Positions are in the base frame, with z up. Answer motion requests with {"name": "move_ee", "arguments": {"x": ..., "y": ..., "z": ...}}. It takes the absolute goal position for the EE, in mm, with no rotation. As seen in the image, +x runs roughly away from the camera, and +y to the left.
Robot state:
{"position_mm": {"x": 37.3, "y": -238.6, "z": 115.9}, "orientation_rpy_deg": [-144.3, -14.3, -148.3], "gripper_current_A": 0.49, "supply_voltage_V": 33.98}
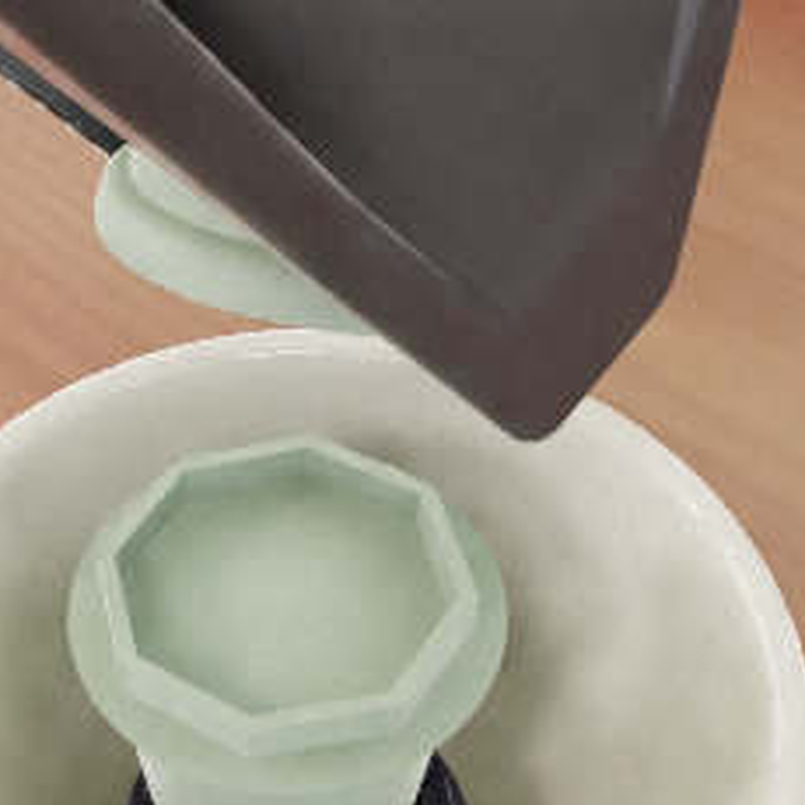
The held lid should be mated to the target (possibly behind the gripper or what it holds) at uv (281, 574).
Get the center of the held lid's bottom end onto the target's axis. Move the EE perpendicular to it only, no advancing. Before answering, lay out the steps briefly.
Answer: Now at {"x": 37.3, "y": -238.6, "z": 115.9}
Move by {"x": -6.9, "y": 5.5, "z": 0.0}
x: 37.3 - 6.9 = 30.4
y: -238.6 + 5.5 = -233.1
z: 115.9 + 0.0 = 115.9
Final answer: {"name": "move_ee", "arguments": {"x": 30.4, "y": -233.1, "z": 115.9}}

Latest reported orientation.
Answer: [-144.3, -14.3, -148.3]
